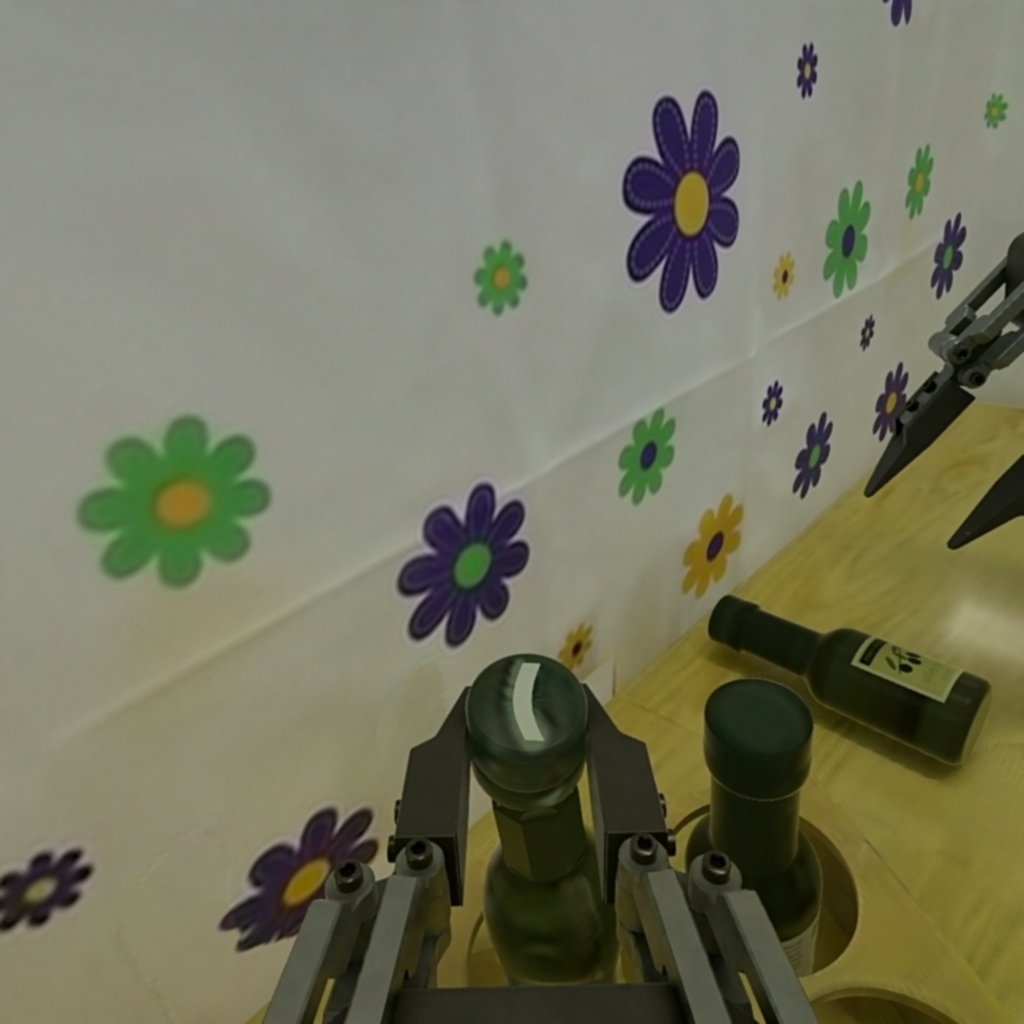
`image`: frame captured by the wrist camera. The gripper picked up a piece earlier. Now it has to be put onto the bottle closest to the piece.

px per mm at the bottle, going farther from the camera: 2.9
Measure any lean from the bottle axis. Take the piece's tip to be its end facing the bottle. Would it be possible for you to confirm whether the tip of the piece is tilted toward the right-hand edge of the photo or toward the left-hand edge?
It is tilted toward the left-hand edge.
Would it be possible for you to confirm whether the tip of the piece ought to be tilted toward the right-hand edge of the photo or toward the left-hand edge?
It ought to be tilted toward the right-hand edge.
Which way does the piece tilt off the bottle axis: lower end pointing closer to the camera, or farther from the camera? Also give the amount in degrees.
13° farther
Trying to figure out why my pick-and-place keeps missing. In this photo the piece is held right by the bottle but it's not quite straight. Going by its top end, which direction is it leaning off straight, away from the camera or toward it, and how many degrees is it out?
Toward the camera, 13°
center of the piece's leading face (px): (528, 757)
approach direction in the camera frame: [0.14, 0.86, 0.49]
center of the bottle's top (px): (532, 784)
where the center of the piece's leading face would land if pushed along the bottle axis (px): (533, 785)
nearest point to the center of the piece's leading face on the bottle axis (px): (527, 756)
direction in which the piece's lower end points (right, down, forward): [0.03, 0.74, 0.67]
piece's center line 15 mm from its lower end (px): (527, 729)
